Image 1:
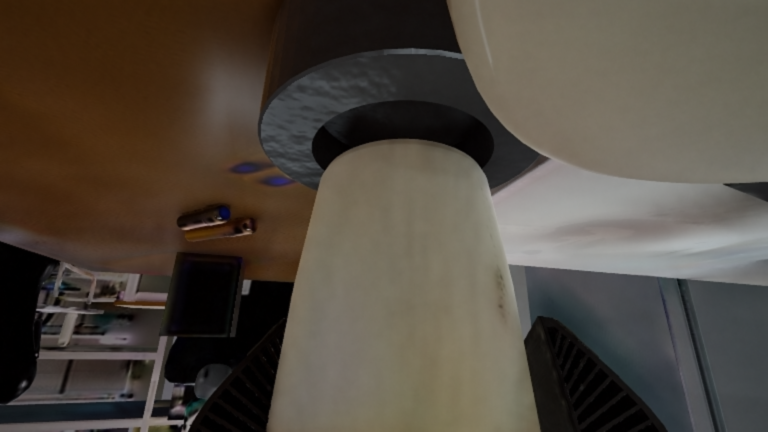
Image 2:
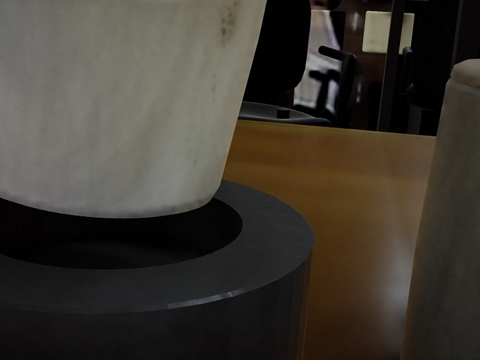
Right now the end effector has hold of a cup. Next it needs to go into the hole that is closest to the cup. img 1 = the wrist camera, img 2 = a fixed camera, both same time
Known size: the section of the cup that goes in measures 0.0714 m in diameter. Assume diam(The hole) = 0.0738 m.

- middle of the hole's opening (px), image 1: (401, 157)
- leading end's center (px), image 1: (402, 183)
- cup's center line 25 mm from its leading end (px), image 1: (402, 239)
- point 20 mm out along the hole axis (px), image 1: (401, 202)
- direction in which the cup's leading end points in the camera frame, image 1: [0.03, -0.91, 0.41]
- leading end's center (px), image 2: (95, 183)
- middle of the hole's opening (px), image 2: (112, 216)
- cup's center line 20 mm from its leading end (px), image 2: (102, 111)
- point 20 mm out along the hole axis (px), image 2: (112, 147)
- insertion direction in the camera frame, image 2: [-0.06, 0.96, 0.26]
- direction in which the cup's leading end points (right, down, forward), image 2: [-0.15, 0.96, 0.24]
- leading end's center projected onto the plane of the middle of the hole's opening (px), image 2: (95, 217)
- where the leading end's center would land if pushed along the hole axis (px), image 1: (402, 162)
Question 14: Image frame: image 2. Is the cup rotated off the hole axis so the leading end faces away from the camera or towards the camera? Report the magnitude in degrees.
0.3 degrees towards
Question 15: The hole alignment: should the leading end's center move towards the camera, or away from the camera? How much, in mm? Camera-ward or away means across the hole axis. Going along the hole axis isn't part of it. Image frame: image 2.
0.4 mm away
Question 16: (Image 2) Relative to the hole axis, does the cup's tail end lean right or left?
right
